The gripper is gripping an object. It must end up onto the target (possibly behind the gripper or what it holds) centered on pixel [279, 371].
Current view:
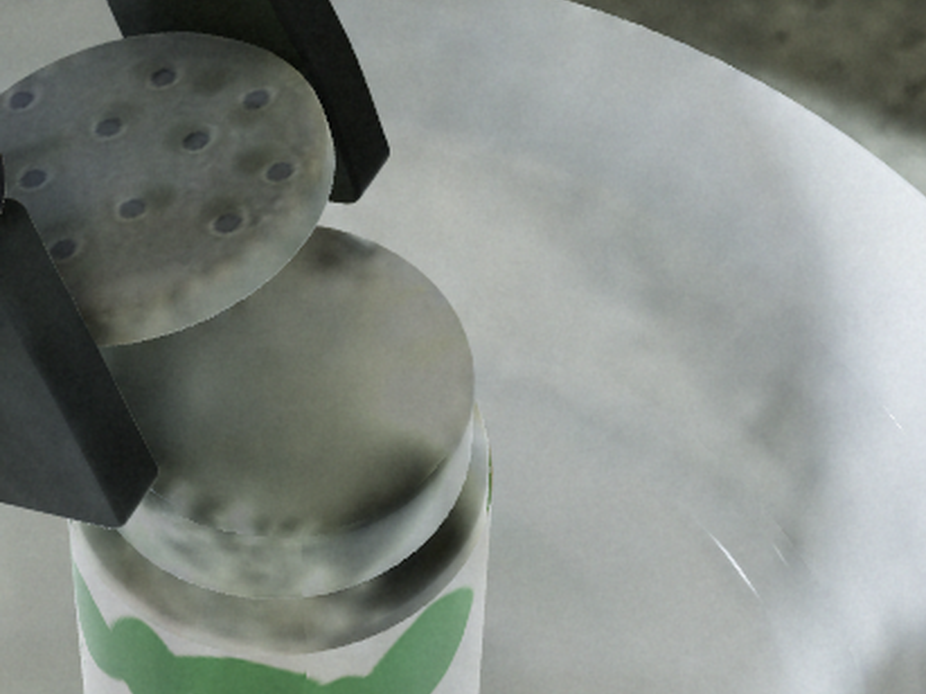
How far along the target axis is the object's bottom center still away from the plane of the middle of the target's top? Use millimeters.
35.8 mm
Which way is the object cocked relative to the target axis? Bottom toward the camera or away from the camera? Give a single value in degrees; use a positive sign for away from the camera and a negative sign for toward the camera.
-10
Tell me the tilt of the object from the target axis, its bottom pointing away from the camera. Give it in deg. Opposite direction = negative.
-10
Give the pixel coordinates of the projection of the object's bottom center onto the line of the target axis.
(275, 158)
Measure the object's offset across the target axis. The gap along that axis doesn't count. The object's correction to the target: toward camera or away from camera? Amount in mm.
Away from camera, 4.8 mm.
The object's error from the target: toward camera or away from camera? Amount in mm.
Toward camera, 4.8 mm.
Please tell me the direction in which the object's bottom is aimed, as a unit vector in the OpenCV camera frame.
[0.16, 0.70, 0.70]
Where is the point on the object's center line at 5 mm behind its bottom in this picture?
(123, 166)
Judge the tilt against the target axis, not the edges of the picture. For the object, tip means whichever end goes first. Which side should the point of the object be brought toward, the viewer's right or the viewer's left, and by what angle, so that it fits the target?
The viewer's left, 13°
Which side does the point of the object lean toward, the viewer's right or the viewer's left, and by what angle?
The viewer's right, 13°
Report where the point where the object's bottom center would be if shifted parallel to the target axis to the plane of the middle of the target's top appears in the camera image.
(151, 415)
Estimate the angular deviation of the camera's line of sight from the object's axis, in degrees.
49 degrees
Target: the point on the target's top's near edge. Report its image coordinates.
(288, 537)
